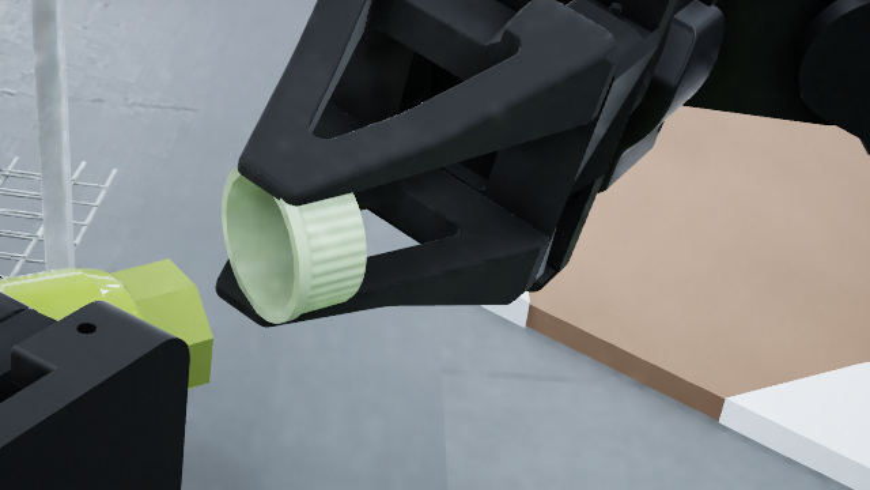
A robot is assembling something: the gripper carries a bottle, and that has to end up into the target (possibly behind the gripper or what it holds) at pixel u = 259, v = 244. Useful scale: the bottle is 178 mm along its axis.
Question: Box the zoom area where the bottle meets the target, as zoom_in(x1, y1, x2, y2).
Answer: zoom_in(0, 60, 430, 490)
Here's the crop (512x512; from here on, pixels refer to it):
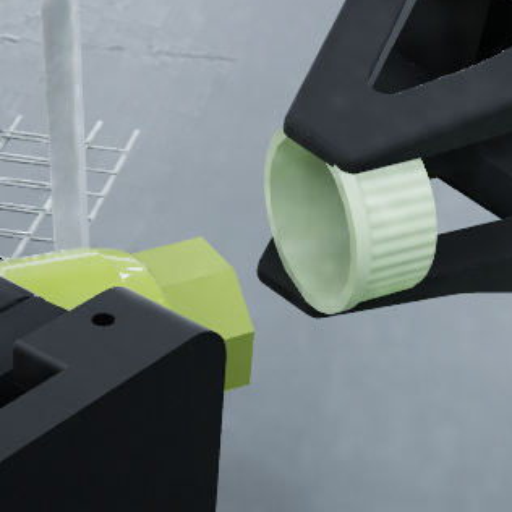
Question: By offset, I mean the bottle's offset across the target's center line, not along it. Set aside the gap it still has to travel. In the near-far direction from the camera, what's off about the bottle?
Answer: It's too far from the camera.
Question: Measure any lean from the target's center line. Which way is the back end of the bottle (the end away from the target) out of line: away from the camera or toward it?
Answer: Toward it
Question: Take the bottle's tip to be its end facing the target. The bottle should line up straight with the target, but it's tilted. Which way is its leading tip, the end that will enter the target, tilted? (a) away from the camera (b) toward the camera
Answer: a
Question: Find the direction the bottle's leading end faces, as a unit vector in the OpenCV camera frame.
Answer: [0.78, -0.22, 0.59]
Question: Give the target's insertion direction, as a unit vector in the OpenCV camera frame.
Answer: [0.82, -0.23, 0.52]
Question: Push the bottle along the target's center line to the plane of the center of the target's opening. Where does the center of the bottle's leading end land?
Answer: (314, 288)
